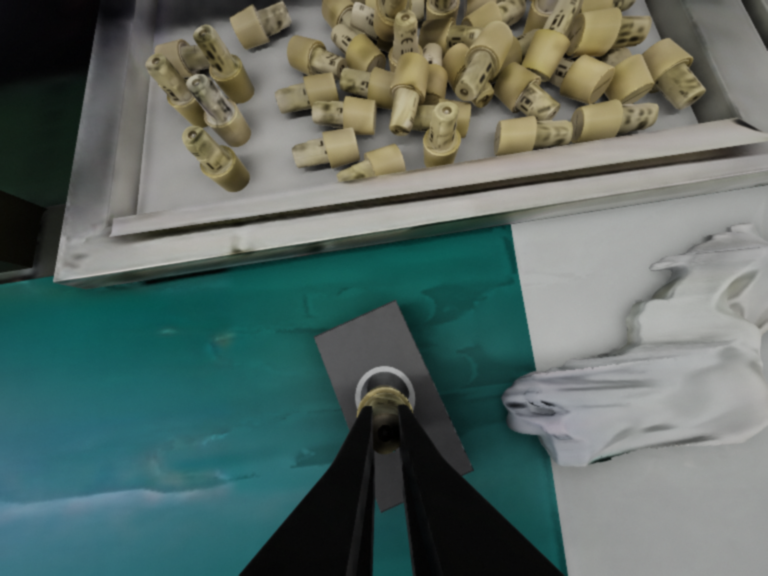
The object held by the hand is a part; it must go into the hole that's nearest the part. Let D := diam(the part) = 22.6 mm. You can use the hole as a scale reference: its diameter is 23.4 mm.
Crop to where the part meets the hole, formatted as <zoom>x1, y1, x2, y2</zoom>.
<zoom>320, 320, 460, 460</zoom>
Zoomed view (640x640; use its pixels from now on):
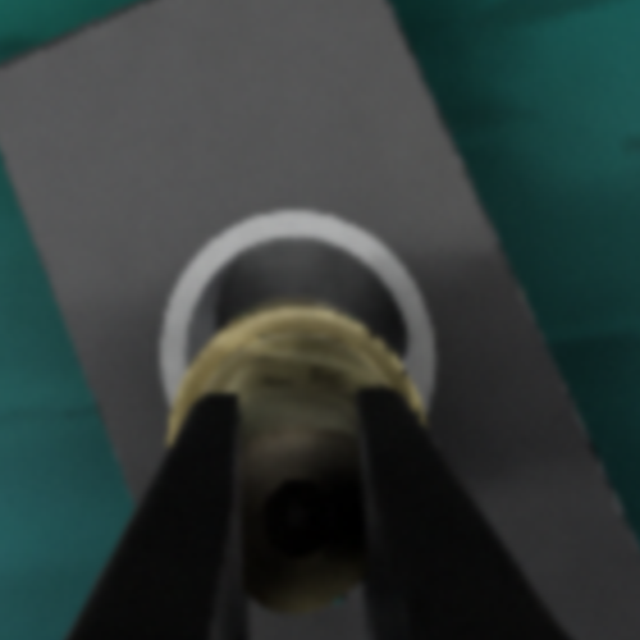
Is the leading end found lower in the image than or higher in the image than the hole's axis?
Lower
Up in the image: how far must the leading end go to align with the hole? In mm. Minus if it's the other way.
4
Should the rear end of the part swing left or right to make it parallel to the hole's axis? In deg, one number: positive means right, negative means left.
-5
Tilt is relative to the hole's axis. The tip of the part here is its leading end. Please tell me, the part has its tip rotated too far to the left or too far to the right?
Too far to the left.
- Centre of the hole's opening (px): [297, 354]
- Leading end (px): [296, 400]
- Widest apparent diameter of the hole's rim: 242 px
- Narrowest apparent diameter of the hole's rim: 224 px
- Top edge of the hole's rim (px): [296, 235]
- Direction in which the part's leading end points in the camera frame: [-0.01, 0.20, 0.98]
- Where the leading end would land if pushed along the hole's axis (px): [297, 396]
